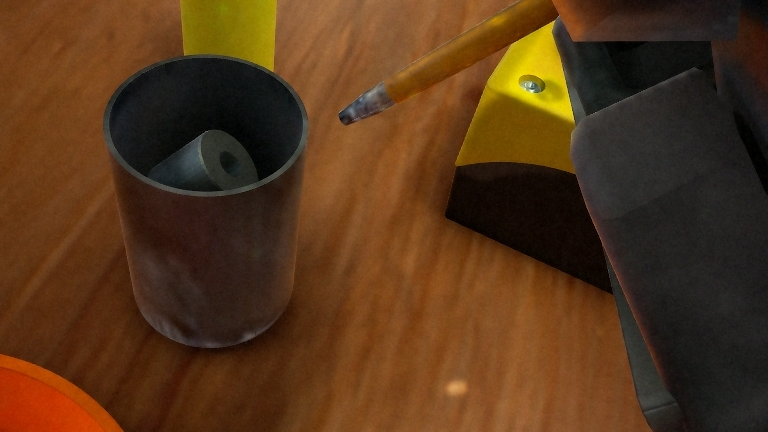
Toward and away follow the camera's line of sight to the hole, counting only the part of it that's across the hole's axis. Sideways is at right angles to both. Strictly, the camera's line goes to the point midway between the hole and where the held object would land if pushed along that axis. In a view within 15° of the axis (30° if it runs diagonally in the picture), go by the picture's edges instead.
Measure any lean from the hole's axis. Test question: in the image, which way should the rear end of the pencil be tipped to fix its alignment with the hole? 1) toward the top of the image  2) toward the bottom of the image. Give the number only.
1
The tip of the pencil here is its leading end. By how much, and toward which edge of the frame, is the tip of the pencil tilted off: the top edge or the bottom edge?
2° toward the top edge
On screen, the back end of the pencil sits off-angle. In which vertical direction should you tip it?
Up
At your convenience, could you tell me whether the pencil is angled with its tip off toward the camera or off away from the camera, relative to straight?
Away
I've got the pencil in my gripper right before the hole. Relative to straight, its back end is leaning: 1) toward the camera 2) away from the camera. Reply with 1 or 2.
1
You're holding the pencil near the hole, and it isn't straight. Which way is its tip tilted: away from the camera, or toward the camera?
away
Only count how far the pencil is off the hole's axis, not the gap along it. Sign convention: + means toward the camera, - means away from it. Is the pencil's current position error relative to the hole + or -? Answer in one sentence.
The error is +.
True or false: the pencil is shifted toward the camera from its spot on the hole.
True
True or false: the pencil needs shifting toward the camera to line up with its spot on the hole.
False
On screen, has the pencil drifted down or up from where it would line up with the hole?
Down
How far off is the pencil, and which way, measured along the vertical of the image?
5 mm toward the bottom
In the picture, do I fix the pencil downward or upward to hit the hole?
Fix it upward in the picture.
